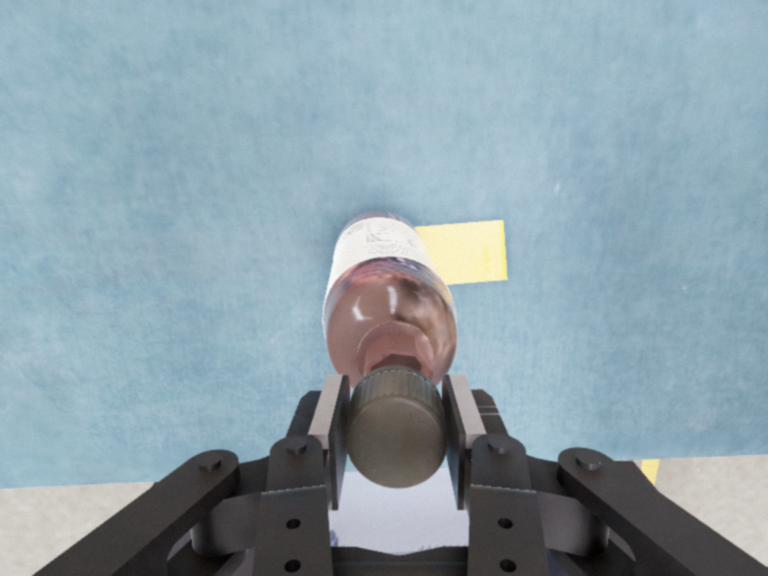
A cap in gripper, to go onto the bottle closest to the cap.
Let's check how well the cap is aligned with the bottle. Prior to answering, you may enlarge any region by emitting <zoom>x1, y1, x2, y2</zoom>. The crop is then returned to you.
<zoom>290, 320, 480, 510</zoom>
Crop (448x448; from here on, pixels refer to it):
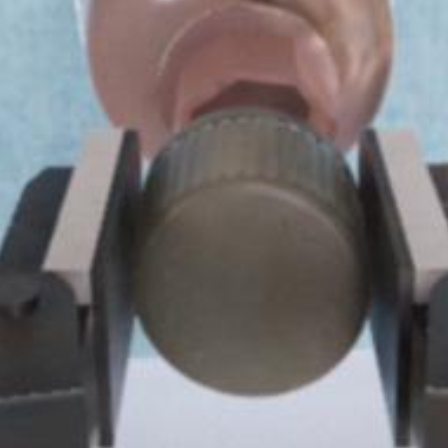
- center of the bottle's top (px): [255, 145]
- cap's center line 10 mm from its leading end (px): [251, 251]
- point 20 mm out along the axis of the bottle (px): [267, 215]
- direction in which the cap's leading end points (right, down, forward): [0.02, -0.26, 0.96]
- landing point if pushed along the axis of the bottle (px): [240, 142]
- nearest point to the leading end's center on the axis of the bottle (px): [267, 214]
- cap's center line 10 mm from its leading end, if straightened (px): [256, 253]

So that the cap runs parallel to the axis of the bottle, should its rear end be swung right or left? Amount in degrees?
right, 4°

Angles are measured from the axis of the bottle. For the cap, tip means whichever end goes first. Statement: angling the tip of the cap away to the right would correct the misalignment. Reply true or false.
false

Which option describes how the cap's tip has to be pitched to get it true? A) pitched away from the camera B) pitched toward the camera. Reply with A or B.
B

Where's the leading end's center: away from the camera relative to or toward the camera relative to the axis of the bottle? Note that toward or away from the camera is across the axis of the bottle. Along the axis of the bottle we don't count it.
toward

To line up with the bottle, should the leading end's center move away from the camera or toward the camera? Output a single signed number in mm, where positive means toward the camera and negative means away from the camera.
-1
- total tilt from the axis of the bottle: 5°
